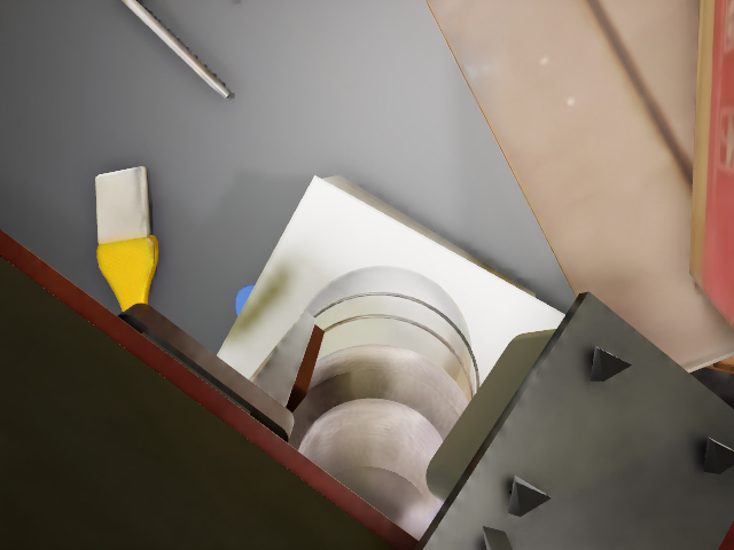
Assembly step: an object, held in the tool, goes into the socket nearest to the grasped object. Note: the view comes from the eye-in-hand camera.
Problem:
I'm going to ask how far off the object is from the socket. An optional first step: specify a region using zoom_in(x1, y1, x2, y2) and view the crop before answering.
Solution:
zoom_in(160, 50, 570, 460)
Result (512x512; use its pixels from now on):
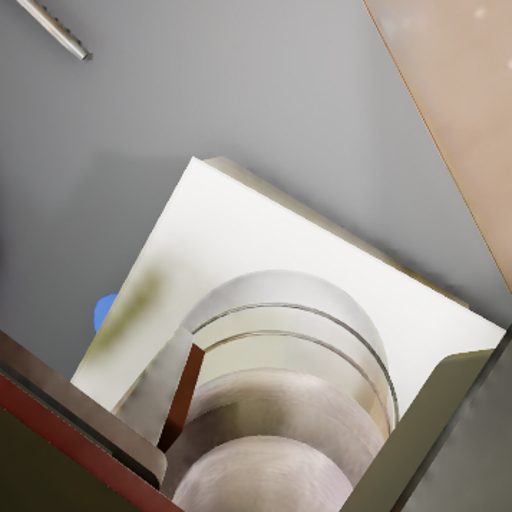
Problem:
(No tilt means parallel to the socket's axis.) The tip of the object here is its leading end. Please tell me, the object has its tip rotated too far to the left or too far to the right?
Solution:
Too far to the right.
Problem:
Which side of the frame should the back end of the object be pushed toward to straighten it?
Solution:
Right
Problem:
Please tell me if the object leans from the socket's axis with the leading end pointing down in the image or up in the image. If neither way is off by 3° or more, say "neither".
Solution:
up
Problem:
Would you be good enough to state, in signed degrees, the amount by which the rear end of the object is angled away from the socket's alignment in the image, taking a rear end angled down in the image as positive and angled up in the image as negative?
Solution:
+8°
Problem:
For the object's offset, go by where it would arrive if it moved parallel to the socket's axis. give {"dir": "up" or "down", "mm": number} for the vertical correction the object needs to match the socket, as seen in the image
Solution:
{"dir": "up", "mm": 3.6}
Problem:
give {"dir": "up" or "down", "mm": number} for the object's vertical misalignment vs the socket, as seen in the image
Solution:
{"dir": "down", "mm": 3.6}
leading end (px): (274, 420)
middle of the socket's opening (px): (277, 382)
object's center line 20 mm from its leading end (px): (270, 459)
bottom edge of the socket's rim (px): (276, 493)
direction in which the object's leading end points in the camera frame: [0.05, -0.22, 0.97]
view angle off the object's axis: 21°
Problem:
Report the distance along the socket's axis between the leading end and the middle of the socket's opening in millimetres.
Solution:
Can't tell exactly when looking along the axis: probably 9 to 32 mm. A look from the side would settle it.
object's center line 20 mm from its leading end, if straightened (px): (282, 445)
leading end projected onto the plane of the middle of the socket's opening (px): (266, 397)
